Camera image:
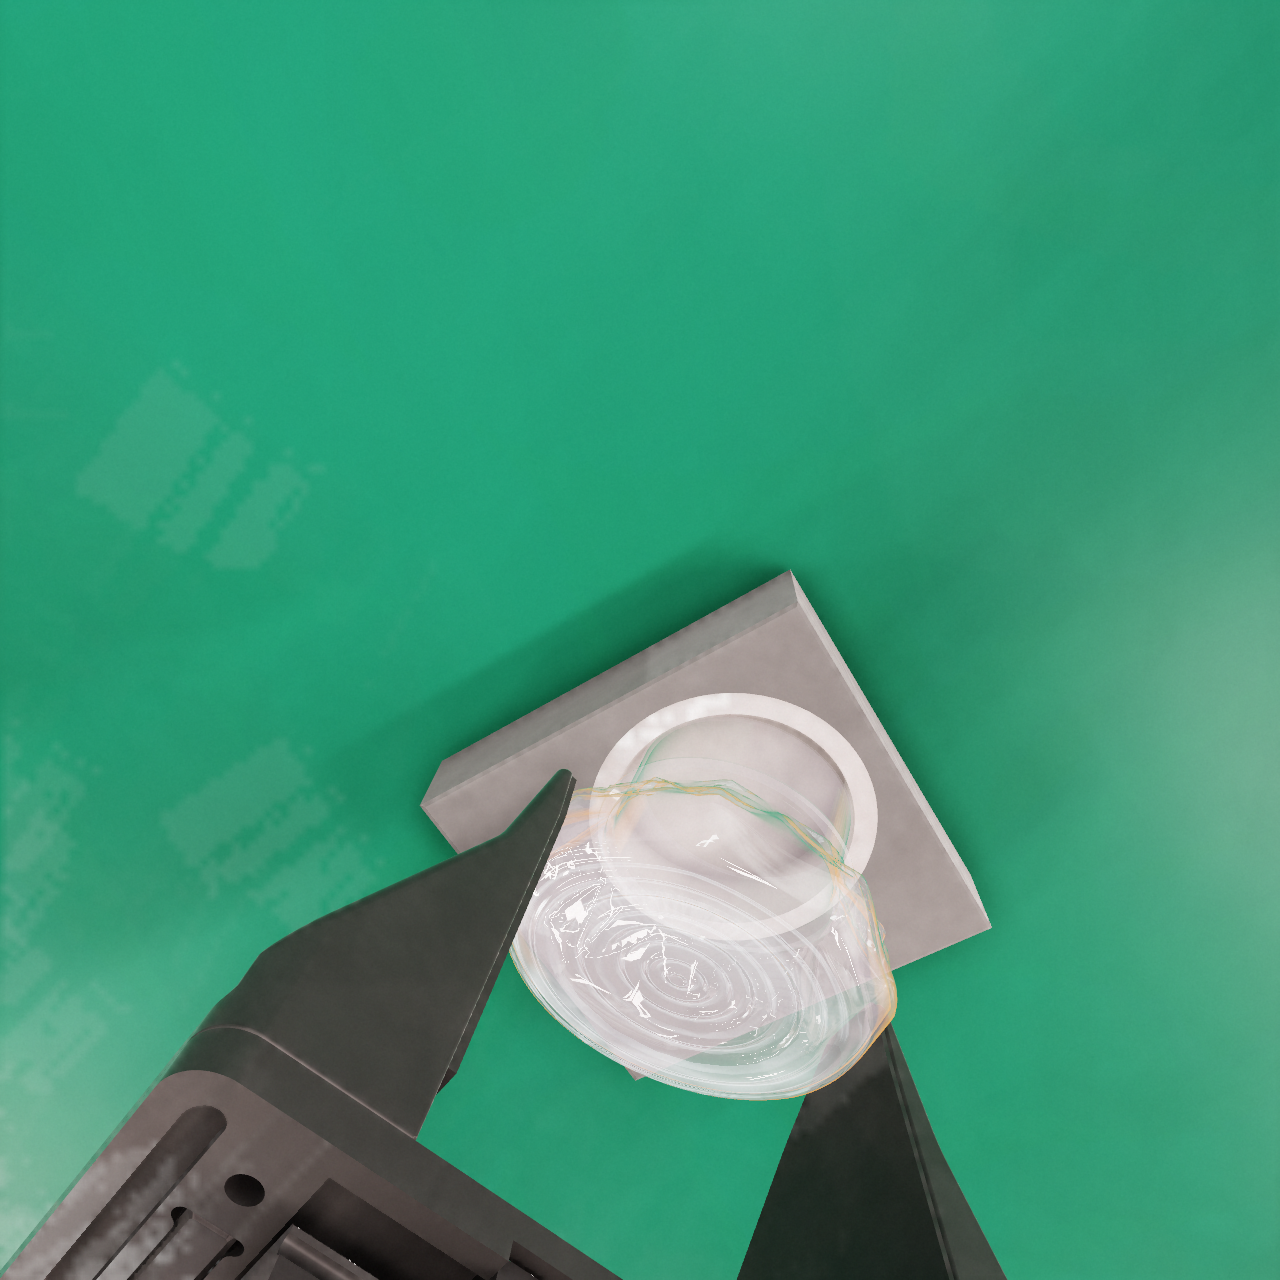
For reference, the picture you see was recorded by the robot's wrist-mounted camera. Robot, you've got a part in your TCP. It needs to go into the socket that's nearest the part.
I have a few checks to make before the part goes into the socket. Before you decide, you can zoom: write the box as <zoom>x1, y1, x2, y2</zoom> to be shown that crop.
<zoom>440, 490, 1080, 1130</zoom>
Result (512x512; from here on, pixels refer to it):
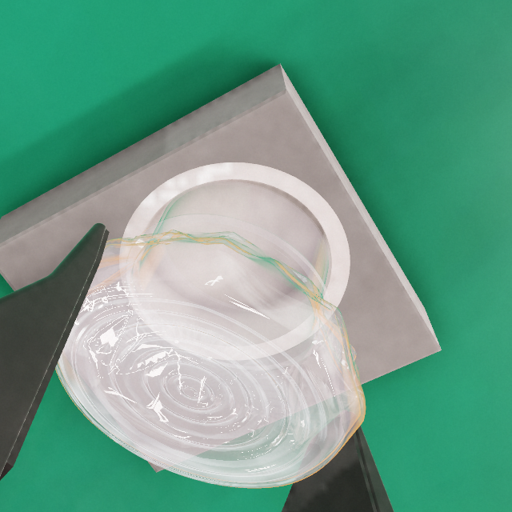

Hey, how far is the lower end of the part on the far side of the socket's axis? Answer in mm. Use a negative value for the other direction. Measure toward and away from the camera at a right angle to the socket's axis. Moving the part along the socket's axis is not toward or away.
-10.4

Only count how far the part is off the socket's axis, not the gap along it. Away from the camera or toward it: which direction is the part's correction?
Away from the camera.

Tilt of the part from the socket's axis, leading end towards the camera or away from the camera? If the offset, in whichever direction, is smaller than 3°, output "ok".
towards

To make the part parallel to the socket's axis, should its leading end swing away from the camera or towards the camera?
away

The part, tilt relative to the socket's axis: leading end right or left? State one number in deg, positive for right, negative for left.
16

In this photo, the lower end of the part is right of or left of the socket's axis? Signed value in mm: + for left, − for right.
-2.2
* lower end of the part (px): (241, 250)
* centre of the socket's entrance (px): (233, 266)
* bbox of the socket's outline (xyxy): [136, 179, 331, 346]
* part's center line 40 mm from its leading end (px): (192, 386)
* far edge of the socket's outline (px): (237, 346)
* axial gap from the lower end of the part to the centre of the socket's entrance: 9.5 mm
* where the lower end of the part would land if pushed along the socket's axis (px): (240, 230)
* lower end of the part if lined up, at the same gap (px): (234, 287)
